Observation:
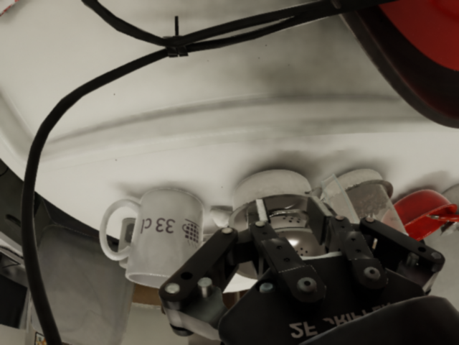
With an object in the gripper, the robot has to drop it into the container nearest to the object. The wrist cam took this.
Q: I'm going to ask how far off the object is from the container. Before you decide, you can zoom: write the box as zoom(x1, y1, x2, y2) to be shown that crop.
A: zoom(180, 130, 330, 280)
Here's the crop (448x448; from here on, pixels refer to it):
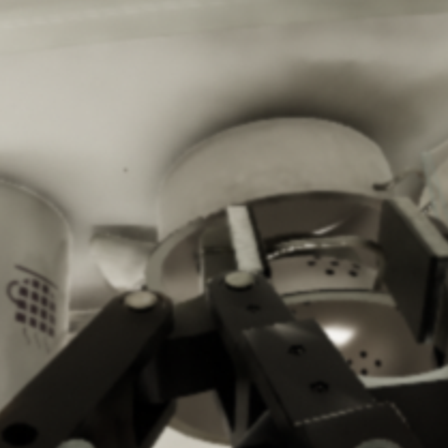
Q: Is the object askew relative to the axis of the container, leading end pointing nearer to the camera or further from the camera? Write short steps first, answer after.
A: If it were straight, the object would be seen about 65° from end-on
It's seen about 54° from end-on
Its tail end leans 65 - 54 = 11° nearer to the camera, so its leading end points further from the camera
Answer: Further
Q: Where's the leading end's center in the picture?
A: (285, 285)
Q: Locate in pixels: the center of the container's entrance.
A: (285, 271)
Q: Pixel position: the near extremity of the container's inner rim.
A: (276, 205)
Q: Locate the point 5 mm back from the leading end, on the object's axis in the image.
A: (287, 296)
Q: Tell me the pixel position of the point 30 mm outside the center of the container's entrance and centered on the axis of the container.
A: (296, 349)
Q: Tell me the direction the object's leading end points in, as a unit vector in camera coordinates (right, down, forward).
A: [0.02, -0.63, 0.78]
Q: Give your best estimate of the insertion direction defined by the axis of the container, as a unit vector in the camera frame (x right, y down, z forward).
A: [-0.02, -0.77, 0.64]
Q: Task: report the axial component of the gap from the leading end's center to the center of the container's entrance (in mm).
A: 5.6
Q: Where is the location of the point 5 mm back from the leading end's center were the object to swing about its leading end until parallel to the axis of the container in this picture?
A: (287, 298)
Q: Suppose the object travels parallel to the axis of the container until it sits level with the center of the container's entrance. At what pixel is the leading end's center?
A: (283, 271)
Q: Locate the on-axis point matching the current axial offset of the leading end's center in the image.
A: (287, 285)
